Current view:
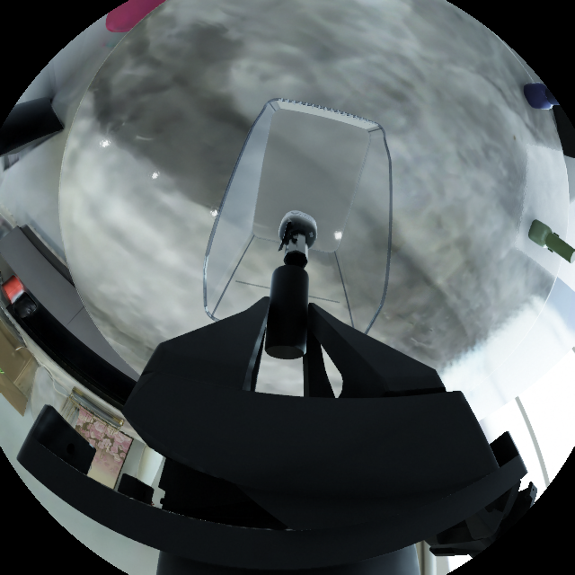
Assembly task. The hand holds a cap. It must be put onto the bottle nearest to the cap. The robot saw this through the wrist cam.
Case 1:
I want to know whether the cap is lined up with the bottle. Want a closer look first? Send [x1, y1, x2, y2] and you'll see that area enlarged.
[210, 230, 400, 420]
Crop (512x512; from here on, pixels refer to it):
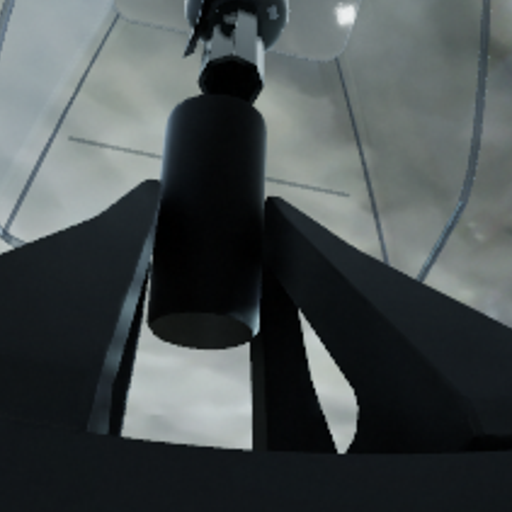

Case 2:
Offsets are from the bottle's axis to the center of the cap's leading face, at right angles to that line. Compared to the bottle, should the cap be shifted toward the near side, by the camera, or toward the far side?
Toward the far side, 2.4 mm.

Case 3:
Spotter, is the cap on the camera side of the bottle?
Yes

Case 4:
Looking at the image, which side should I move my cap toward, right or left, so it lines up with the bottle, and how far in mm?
Right, 2.2 mm

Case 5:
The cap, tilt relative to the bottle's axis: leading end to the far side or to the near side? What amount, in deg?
18° to the near side
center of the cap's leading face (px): [216, 127]
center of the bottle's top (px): [230, 84]
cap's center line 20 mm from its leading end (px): [210, 210]
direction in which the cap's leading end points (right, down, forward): [0.06, -0.79, 0.61]
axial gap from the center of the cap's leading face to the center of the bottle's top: 24.6 mm
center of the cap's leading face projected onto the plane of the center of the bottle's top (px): [222, 74]
